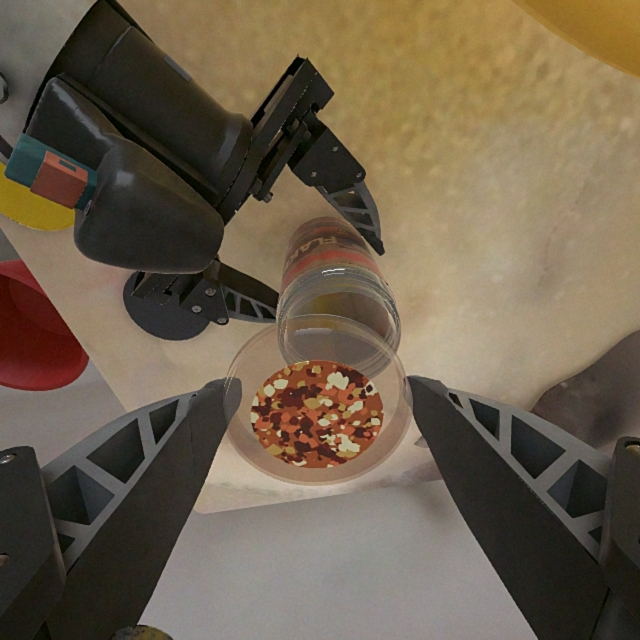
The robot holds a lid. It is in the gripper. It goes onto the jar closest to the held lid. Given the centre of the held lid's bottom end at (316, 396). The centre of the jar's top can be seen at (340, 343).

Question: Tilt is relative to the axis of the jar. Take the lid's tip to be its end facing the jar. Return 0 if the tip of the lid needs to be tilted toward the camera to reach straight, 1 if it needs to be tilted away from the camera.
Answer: 0

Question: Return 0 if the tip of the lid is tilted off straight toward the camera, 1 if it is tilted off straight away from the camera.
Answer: 1

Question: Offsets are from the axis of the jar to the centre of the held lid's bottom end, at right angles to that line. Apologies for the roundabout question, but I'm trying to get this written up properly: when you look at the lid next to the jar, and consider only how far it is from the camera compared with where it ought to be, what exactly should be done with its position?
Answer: Move it farther from the camera

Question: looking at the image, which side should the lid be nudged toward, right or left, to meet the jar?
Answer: right

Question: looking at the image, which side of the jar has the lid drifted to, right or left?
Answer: left

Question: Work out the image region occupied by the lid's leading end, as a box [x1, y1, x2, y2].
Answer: [226, 312, 406, 464]

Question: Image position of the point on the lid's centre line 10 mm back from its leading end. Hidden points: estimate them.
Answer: (317, 414)

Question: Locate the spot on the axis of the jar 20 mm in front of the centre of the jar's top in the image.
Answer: (344, 370)

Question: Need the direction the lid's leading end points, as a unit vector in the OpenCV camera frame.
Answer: [-0.03, -0.38, 0.92]

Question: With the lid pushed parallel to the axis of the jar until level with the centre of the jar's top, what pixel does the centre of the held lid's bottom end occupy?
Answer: (314, 338)

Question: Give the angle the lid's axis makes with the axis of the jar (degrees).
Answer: 8 deg
